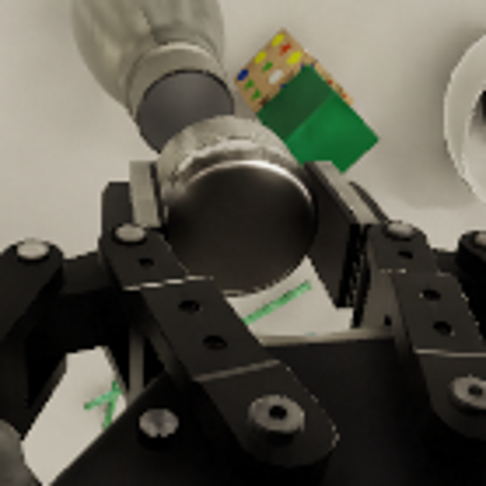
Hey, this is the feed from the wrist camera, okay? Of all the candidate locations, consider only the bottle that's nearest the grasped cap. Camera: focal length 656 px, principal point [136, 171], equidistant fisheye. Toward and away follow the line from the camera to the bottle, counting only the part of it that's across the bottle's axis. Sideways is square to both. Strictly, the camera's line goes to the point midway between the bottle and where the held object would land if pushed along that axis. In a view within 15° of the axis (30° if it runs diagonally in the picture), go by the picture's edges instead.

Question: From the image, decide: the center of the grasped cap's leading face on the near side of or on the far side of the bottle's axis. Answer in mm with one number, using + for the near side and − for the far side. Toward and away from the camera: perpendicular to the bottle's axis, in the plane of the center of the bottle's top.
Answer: -1.9
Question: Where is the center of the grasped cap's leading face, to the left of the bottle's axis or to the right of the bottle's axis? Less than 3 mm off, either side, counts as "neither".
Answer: neither
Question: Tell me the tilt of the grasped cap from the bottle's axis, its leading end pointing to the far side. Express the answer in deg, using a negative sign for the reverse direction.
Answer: +9
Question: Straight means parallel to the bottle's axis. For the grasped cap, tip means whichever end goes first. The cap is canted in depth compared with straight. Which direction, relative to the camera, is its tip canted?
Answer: Away from the camera
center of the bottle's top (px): [186, 115]
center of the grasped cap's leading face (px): [222, 186]
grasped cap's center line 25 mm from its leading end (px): [241, 228]
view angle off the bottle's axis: 28°
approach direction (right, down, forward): [-0.12, -0.50, 0.86]
